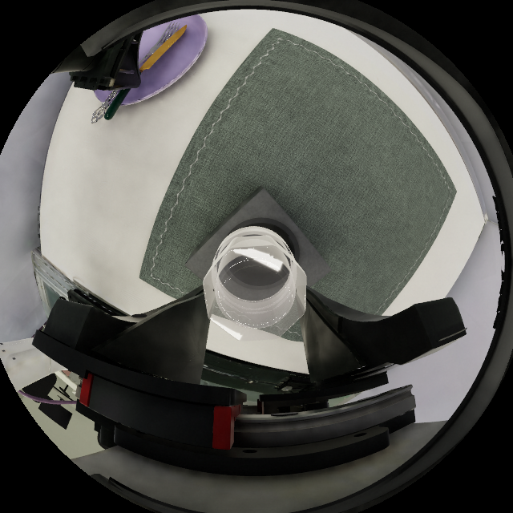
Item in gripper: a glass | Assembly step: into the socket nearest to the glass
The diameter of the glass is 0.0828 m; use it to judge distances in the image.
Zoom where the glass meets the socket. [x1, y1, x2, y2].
[200, 180, 410, 390]
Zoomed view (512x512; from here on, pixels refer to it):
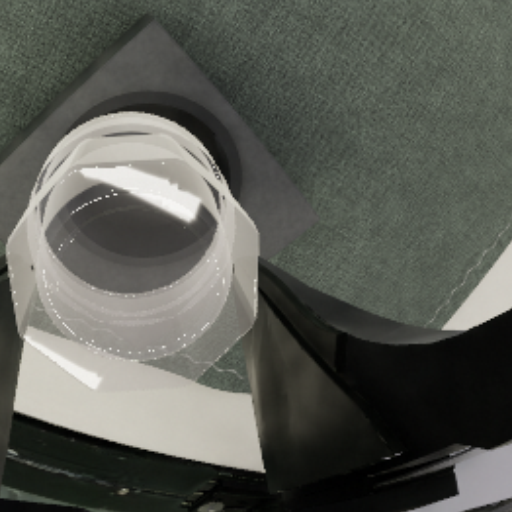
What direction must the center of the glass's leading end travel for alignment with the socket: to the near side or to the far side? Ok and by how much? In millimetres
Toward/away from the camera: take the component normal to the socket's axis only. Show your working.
Leading end at (130, 208), socket at (147, 186)
Gap along the axis ≈ 30.0 mm
Pushed straight in, it lands at (128, 180)
Its miss has a component of 7.6 px to the near side
Scale that way ≈ 1.86 px/mm
Offset = 7.6 / 1.86 = 4.1 mm
So: far side, 4.1 mm
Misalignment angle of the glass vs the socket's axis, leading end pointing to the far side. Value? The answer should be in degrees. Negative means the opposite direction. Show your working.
Leading end at (130, 208)
50 mm back along its center line: (132, 242)
If it were straight, that would be at (134, 276)
The difference has a component of 31.8 px to the near side
At about 2.51 px/mm, that's 31.8 / 2.51 = 12.7 mm
Its back end leans asin(12.7 / 50) = 15° that way, so its leading end points to the far side
So: 15
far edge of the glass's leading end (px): (140, 296)
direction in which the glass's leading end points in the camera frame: [-0.03, -0.17, 0.99]
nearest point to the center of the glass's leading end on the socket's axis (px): (151, 214)
